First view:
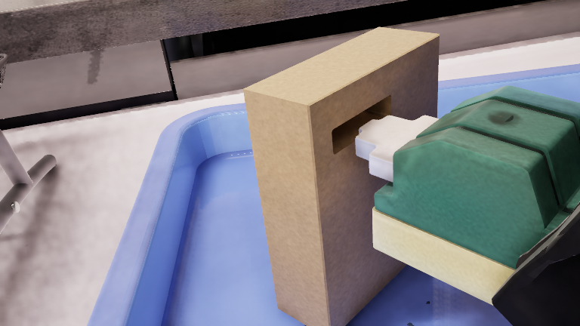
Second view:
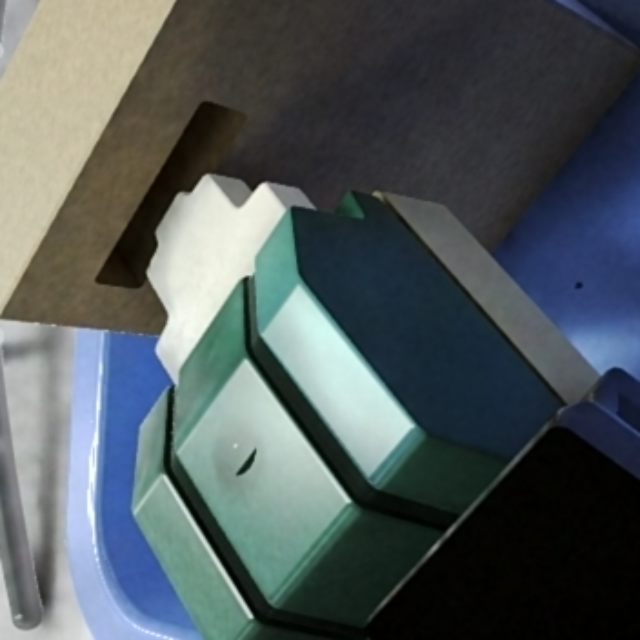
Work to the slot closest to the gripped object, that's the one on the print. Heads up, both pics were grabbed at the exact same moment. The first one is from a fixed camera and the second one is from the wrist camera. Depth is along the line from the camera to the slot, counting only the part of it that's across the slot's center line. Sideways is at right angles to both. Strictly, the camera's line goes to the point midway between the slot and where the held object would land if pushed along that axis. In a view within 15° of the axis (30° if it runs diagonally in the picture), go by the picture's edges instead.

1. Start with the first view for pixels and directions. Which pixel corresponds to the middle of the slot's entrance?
(363,123)
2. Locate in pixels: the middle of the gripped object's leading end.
(365,132)
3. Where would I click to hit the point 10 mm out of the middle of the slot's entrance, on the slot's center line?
(387,129)
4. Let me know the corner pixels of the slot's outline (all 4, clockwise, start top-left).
(331,130), (391,94), (391,117), (333,155)
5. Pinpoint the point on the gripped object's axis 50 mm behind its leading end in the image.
(504,177)
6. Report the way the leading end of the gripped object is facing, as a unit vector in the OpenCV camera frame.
[-0.72, -0.30, 0.62]
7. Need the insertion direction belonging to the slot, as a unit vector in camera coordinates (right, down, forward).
[-0.73, -0.26, 0.63]
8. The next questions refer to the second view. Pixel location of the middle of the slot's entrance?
(169,200)
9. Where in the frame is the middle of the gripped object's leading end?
(184,213)
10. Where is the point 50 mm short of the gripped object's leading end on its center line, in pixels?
(356,459)
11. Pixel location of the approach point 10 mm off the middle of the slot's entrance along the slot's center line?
(197,242)
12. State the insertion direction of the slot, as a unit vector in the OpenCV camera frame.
[-0.48, -0.66, 0.57]
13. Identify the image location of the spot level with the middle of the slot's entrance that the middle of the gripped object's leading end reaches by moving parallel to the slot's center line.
(180,208)
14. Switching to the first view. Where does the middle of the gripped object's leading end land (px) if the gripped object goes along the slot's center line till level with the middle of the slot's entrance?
(362,131)
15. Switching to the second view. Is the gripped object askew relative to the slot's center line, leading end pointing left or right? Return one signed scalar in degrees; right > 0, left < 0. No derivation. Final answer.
-0.3
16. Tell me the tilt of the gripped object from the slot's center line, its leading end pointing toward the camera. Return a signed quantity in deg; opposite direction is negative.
2.3
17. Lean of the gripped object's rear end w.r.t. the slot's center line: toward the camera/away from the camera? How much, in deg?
away, 2.3°
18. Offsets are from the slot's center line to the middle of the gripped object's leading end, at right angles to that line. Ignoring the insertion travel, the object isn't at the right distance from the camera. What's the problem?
It's too far from the camera.
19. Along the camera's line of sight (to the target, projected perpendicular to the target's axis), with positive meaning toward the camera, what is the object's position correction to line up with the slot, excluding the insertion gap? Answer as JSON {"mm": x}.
{"mm": 2.9}
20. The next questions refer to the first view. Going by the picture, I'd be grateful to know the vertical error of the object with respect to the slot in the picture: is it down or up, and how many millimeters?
Down, 2.9 mm
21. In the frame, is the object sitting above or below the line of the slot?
Below
